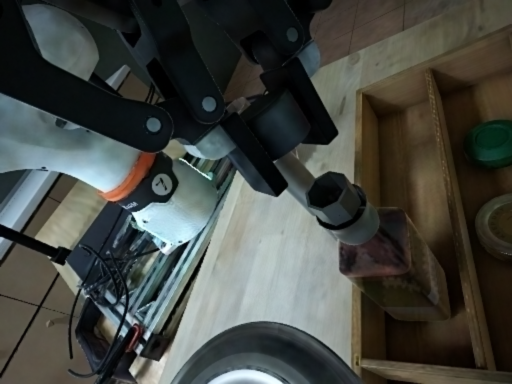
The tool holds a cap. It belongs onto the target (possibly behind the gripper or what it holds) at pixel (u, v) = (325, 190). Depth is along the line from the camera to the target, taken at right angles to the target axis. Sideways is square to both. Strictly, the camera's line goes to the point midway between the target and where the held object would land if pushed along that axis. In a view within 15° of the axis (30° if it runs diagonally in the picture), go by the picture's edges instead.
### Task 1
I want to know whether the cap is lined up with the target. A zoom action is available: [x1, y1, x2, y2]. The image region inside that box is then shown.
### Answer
[230, 90, 390, 250]
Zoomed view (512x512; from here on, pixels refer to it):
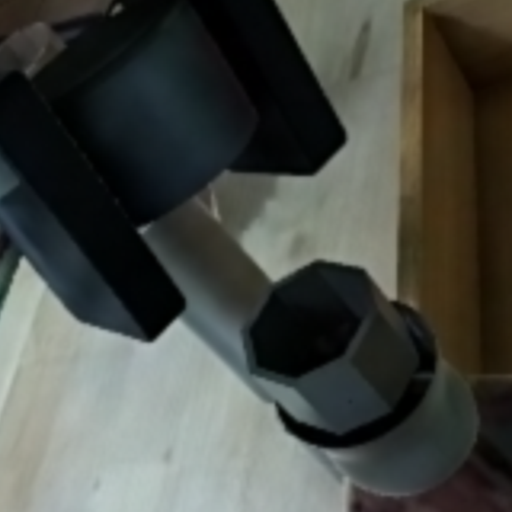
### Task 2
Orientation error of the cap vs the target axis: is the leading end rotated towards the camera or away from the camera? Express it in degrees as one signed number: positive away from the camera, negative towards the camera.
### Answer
-15
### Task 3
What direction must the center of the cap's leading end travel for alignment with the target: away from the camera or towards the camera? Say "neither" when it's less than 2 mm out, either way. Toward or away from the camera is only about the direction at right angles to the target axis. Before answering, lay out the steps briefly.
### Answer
Leading end at (168,169), target at (306,321)
Gap along the axis ≈ 31.6 mm
Pushed straight on, it lands at (285,301)
Its miss has a component of 28.4 px away from the camera
Scale that way ≈ 4.79 px/mm
Offset = 28.4 / 4.79 = 5.9 mm
Answer: Towards
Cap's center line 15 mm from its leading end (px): (103,76)
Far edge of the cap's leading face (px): (145,148)
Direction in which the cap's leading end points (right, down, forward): [0.58, 0.72, 0.39]
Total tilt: 16 degrees
